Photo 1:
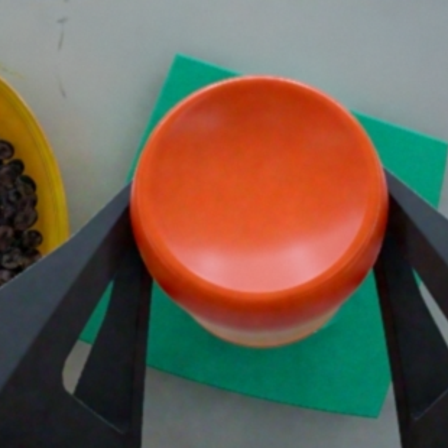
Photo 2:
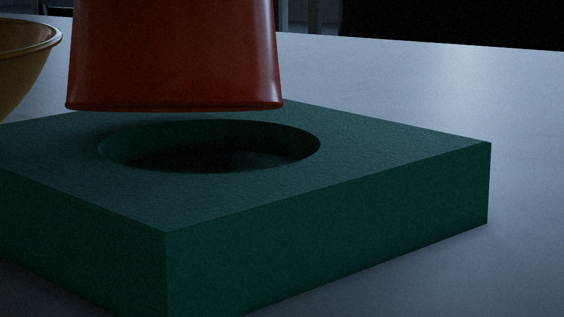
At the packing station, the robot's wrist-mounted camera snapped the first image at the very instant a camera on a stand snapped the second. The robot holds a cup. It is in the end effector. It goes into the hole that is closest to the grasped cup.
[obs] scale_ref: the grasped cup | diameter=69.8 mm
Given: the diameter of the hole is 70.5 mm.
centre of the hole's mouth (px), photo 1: (290, 253)
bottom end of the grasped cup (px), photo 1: (262, 256)
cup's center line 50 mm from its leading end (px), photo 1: (260, 224)
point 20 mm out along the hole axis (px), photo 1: (300, 255)
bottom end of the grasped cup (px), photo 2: (175, 109)
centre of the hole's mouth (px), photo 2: (210, 143)
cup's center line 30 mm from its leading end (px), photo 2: (174, 15)
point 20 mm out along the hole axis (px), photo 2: (208, 81)
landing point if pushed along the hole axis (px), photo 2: (176, 139)
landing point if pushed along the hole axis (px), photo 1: (259, 255)

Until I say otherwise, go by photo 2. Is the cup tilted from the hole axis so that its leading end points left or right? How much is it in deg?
left, 1°

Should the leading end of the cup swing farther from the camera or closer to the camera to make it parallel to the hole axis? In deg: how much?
farther, 14°

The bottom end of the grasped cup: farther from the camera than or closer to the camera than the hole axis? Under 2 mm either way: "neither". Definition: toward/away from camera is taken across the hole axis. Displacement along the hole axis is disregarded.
farther

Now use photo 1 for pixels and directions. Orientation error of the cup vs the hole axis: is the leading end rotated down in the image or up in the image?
down

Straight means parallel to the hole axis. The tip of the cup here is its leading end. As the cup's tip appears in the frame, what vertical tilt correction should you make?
Tip tilted up
